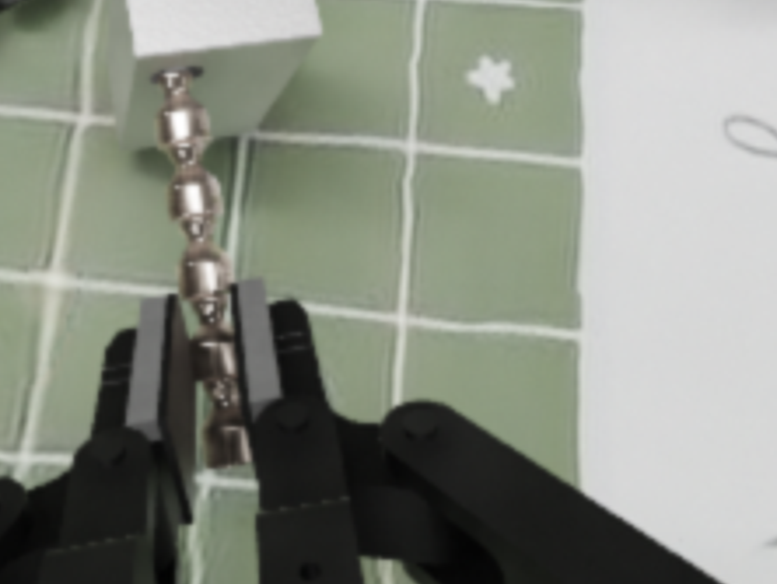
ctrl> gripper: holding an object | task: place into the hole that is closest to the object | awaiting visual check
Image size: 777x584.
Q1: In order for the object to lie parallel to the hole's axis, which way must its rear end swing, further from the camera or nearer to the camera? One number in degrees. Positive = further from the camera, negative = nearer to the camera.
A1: 0

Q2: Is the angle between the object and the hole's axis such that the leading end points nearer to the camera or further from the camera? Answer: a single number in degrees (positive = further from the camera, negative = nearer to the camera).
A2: 0

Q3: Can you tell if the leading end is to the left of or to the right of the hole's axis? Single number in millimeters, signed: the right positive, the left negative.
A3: -0.7

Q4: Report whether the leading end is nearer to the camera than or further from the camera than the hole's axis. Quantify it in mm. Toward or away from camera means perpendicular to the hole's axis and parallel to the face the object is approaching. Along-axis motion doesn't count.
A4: Hard to tell from this view: probably between 11.0 mm nearer and 0.0 mm. I'd look again from closer, or from another side.
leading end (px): [174, 76]
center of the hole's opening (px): [177, 75]
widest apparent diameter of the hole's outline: 55 px
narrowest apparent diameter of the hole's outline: 16 px
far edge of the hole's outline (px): [178, 83]
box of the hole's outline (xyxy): [149, 66, 204, 84]
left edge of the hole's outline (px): [149, 80]
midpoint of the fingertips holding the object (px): [213, 348]
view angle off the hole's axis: 73°
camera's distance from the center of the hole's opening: 20.5 cm
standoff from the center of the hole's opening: 1.4 mm
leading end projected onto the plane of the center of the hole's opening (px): [173, 70]
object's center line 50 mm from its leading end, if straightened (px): [212, 309]
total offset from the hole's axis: 4.6 mm
